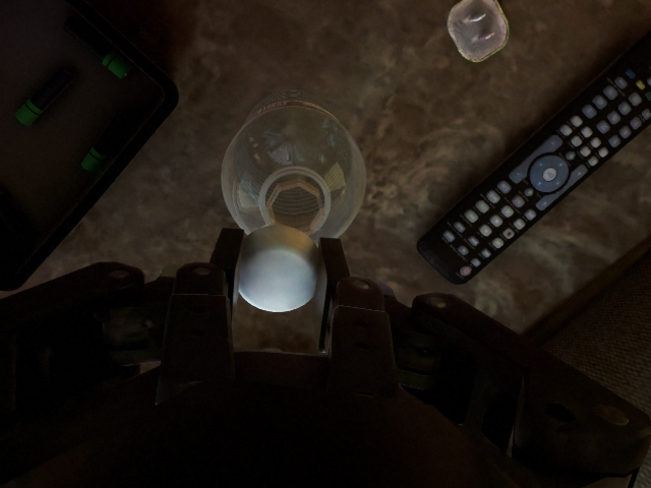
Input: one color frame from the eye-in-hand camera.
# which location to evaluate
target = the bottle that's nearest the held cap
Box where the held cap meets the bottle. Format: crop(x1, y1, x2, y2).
crop(180, 110, 400, 330)
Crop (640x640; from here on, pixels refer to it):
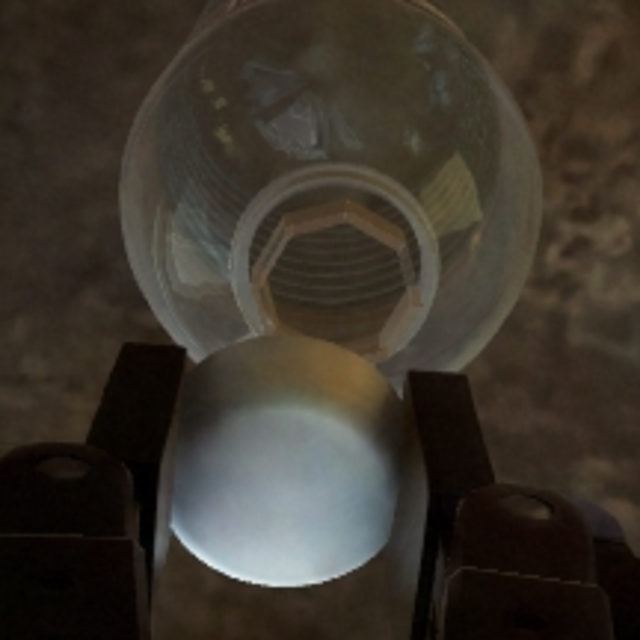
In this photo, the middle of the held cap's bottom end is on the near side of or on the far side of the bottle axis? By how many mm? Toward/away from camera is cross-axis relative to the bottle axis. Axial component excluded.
7.7 mm to the far side
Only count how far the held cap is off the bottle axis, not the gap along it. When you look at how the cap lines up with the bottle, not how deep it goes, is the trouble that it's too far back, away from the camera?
Yes
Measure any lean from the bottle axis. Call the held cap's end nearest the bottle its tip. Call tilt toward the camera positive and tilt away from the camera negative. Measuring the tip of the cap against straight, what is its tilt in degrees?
+14°
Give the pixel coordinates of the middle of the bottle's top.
[337, 295]
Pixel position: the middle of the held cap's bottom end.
[286, 437]
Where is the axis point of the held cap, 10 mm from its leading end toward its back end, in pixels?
[283, 491]
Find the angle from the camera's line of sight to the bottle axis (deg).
15
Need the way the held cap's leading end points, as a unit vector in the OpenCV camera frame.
[-0.03, -0.54, 0.84]
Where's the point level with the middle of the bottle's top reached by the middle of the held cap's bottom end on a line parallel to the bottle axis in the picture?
[290, 353]
